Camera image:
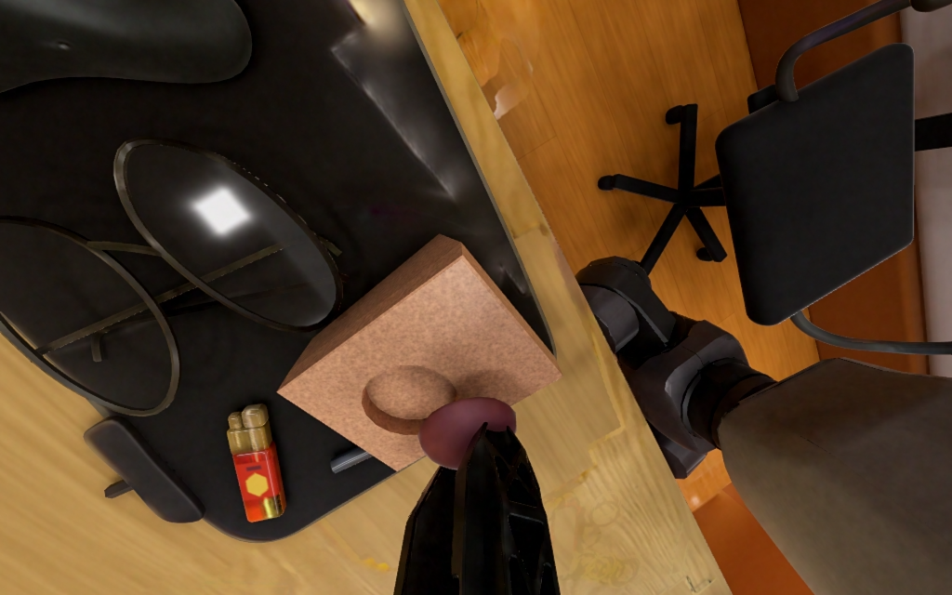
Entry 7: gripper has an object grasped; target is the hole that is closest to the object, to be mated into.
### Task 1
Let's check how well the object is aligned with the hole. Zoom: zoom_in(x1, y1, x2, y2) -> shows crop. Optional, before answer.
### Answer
zoom_in(270, 230, 630, 590)
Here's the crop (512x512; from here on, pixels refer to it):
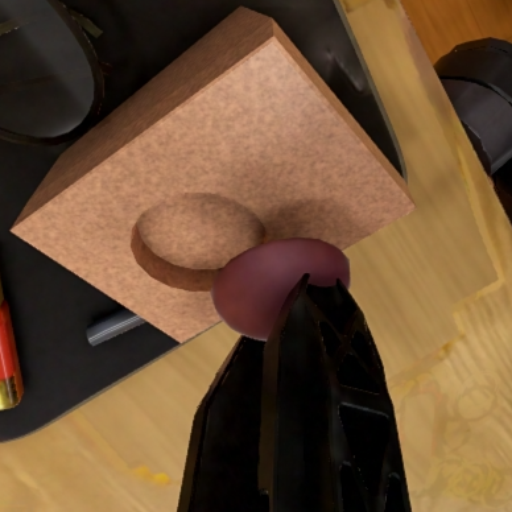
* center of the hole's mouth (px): (200, 245)
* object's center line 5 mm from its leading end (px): (283, 290)
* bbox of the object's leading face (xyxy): [213, 234, 345, 306]
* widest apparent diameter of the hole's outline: 137 px
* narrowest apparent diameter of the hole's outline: 98 px
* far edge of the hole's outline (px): (200, 292)
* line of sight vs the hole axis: 47°
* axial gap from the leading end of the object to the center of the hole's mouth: 2.00 cm
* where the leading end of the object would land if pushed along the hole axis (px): (277, 223)
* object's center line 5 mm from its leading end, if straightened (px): (281, 288)

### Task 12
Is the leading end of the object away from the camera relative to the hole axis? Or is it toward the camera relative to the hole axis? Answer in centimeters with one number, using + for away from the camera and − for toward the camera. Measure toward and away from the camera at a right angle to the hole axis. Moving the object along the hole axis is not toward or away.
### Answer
-1.02

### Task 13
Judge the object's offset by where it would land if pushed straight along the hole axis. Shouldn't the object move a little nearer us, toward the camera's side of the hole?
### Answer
No

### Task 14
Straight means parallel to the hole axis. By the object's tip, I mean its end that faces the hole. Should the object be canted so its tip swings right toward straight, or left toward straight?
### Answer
Right

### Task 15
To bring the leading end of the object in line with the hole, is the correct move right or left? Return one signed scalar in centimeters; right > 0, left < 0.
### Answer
-2.47

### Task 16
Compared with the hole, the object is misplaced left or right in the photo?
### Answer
Right

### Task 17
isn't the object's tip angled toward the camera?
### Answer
yes

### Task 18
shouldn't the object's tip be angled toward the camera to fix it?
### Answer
no
